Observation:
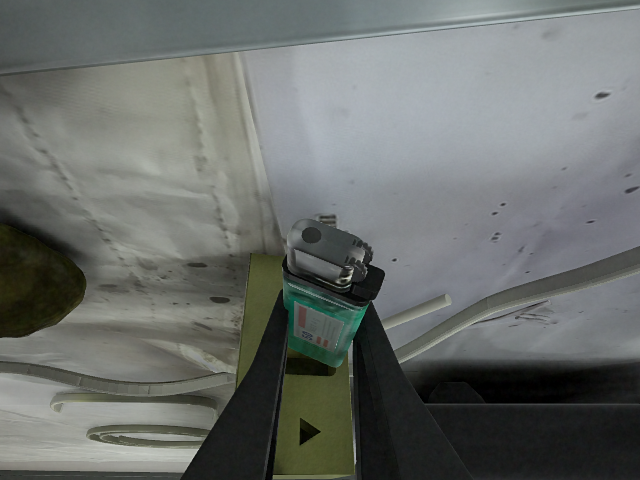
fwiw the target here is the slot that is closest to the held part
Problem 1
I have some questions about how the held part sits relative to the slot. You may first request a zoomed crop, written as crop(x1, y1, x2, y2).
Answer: crop(240, 200, 440, 400)
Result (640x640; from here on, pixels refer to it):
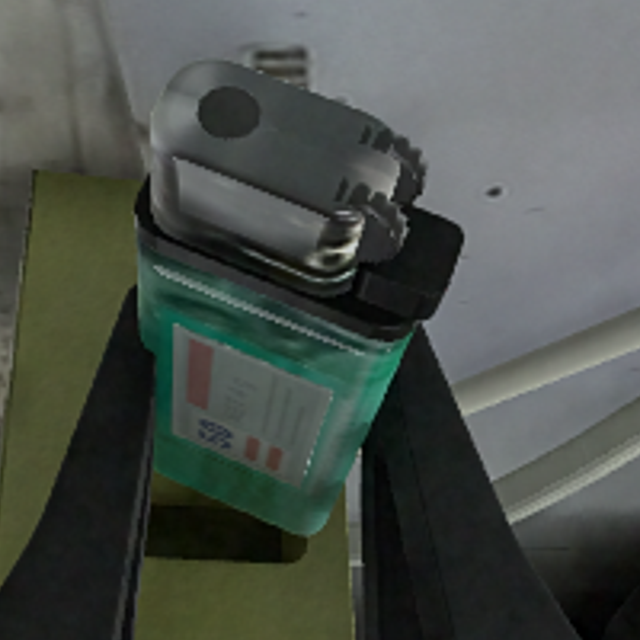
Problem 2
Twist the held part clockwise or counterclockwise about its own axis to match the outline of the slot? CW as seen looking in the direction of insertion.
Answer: counterclockwise
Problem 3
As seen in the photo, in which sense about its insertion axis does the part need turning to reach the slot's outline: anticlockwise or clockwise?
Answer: anticlockwise
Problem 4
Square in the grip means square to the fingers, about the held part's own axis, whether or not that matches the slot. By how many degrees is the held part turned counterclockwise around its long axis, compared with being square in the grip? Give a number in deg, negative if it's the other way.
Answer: -22
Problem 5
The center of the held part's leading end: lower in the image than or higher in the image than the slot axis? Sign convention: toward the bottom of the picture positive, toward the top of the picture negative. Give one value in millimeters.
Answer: -2
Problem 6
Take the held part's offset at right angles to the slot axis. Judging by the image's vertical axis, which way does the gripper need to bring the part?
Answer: Down
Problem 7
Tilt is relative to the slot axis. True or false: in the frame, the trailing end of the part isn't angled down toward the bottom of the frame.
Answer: False
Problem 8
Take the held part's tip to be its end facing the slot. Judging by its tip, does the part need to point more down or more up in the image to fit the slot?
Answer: down
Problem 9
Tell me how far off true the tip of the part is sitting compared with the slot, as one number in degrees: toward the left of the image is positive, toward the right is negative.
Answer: -9°
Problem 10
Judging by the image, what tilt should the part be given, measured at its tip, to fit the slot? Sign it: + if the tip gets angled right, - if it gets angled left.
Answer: -9°
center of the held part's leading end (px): (242, 468)
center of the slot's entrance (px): (215, 517)
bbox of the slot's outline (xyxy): [119, 471, 307, 564]
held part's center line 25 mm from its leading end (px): (254, 400)
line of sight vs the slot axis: 20°
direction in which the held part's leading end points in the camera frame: [-0.07, 0.54, 0.84]
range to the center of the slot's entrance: 17.2 cm
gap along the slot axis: 15 mm
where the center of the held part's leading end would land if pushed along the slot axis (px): (218, 503)
